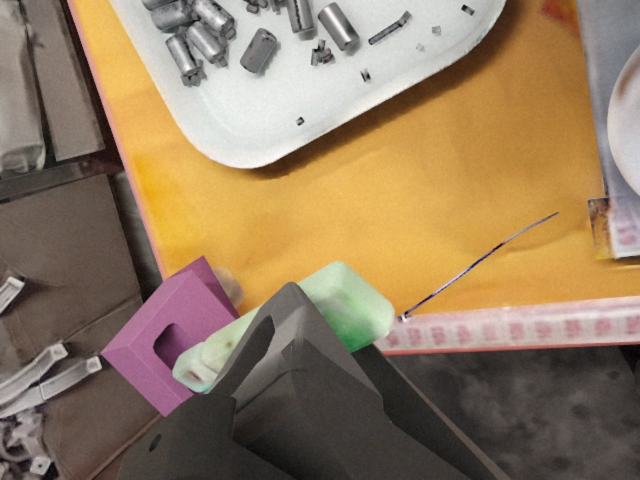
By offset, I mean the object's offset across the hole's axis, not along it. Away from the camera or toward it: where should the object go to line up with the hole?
Away from it
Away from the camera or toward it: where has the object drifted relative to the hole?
Toward it
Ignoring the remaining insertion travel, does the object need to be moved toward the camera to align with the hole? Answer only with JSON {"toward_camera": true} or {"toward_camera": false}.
{"toward_camera": false}
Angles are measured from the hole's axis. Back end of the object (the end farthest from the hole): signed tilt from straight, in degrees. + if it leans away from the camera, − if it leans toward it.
2°
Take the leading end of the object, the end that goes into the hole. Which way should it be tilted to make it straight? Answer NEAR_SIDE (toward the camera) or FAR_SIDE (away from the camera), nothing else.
FAR_SIDE
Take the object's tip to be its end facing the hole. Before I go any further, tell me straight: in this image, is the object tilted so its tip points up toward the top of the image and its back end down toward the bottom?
No
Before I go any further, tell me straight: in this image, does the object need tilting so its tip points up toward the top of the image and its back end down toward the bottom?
Yes
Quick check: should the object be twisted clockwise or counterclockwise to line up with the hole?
clockwise
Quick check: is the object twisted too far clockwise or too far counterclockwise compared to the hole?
counterclockwise
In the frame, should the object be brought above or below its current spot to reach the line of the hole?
Above
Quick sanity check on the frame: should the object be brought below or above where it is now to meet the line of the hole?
Above
